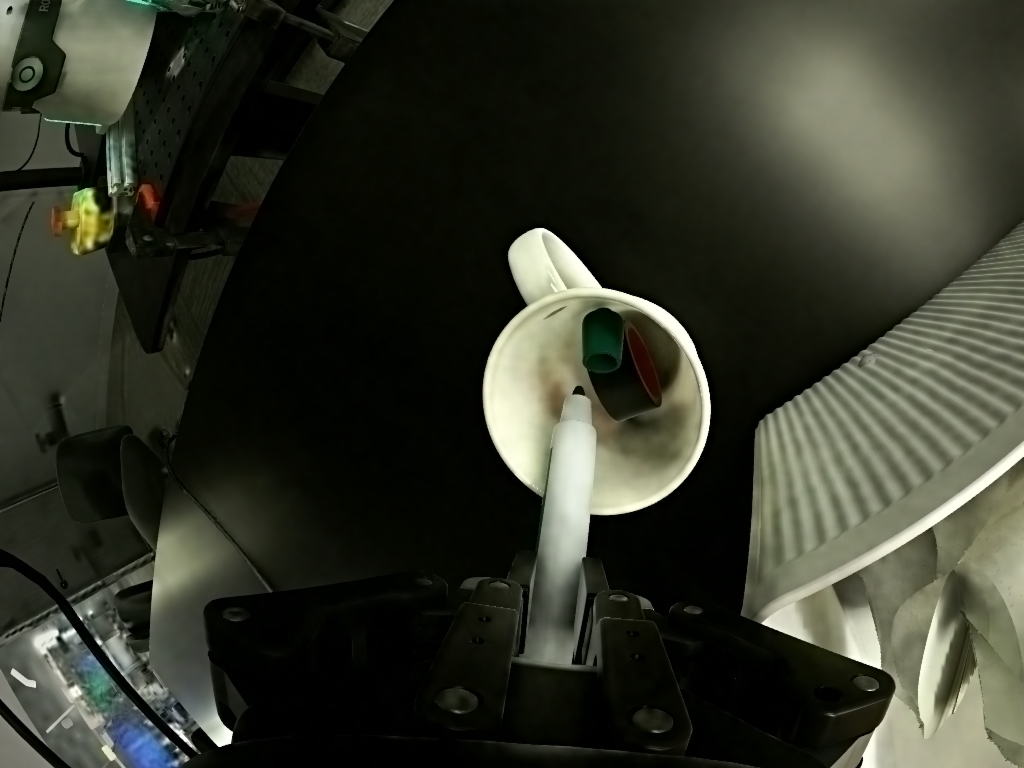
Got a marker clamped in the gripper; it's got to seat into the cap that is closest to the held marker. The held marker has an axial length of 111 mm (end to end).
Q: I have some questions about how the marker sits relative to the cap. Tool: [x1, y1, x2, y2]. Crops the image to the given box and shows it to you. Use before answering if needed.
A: [500, 300, 670, 470]
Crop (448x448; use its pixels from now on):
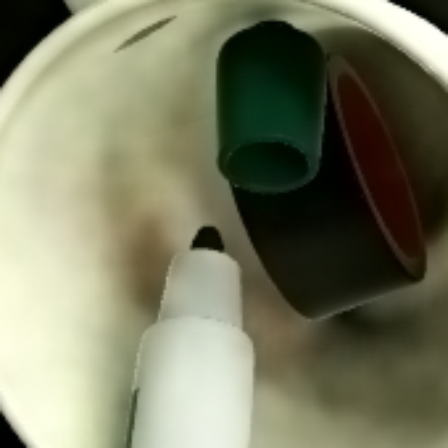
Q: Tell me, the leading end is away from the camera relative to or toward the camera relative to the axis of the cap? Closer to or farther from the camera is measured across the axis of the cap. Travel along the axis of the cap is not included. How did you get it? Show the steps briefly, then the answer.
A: Leading end at [208, 230], cap at [267, 166]
Gap along the axis ≈ 9.9 mm
Pushed straight in, it lands at [214, 179]
Its miss has a component of 18.4 px away from the camera
Scale that way ≈ 3.53 px/mm
Offset = 18.4 / 3.53 = 5.2 mm
Answer: Away
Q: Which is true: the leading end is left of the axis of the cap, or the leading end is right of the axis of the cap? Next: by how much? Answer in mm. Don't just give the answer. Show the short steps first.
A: Leading end at [208, 230], cap at [267, 166]
Gap along the axis ≈ 9.9 mm
Pushed straight in, it lands at [214, 179]
Its miss has a component of 51.9 px left
Scale that way ≈ 6.13 px/mm
Offset = 51.9 / 6.13 = 8.5 mm
Answer: Left, 8.5 mm
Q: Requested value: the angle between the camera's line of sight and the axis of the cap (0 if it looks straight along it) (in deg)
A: 55°
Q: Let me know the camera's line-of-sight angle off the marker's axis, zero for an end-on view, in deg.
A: 55°
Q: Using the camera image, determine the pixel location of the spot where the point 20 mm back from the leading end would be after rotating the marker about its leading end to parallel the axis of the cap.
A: [195, 341]
